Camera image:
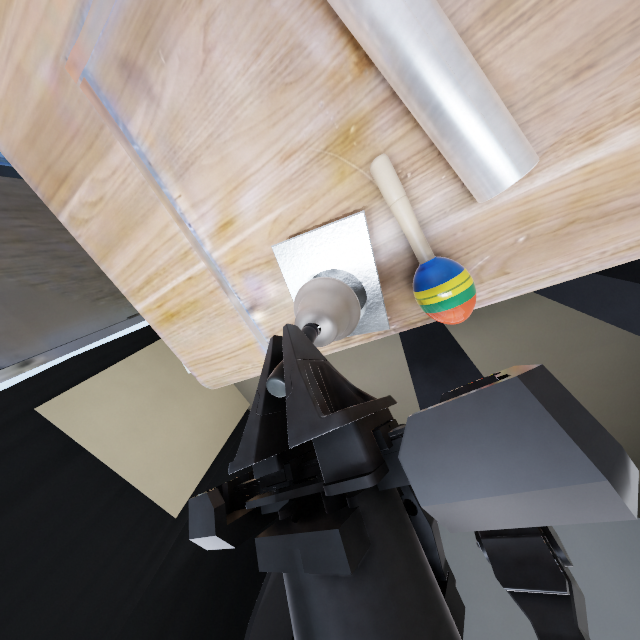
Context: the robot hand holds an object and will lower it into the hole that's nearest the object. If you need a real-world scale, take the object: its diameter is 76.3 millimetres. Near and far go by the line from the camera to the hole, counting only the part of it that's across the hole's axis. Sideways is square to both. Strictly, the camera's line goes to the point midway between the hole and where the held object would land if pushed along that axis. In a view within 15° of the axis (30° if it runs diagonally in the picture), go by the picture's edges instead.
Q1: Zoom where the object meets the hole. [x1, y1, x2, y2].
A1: [220, 260, 430, 470]
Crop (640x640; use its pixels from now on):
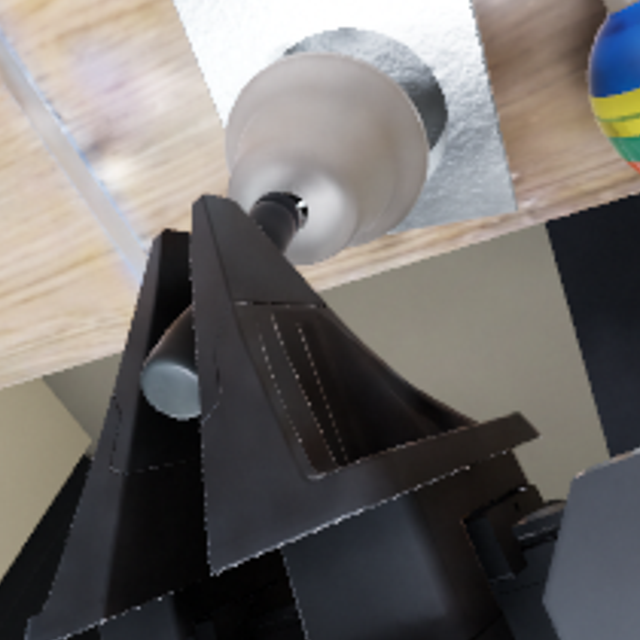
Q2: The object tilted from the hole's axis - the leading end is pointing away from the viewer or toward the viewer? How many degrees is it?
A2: 3° away
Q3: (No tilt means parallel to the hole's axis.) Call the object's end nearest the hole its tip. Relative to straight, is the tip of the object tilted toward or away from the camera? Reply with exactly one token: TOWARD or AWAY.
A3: AWAY
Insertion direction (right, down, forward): [0.22, -0.43, 0.88]
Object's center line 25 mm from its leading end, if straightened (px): (309, 184)
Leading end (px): (323, 154)
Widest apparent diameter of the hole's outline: 193 px
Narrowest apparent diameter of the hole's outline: 180 px
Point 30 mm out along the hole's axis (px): (336, 154)
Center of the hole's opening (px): (349, 125)
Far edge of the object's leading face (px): (286, 235)
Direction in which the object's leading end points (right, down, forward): [0.25, -0.37, 0.89]
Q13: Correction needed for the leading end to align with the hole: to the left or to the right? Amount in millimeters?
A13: 4.2 mm right
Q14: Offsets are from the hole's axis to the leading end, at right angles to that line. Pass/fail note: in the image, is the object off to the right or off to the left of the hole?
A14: Off to the left
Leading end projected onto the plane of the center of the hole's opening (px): (335, 131)
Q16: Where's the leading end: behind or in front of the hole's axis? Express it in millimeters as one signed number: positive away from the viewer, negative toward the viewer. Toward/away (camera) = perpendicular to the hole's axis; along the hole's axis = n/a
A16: 5.0
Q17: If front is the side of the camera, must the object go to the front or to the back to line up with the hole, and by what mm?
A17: To the front, 5.0 mm.
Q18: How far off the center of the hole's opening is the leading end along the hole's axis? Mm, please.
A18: Can't tell exactly at this size: roughly 13 to 38 mm. A closer look would settle it.
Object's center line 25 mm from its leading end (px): (307, 179)
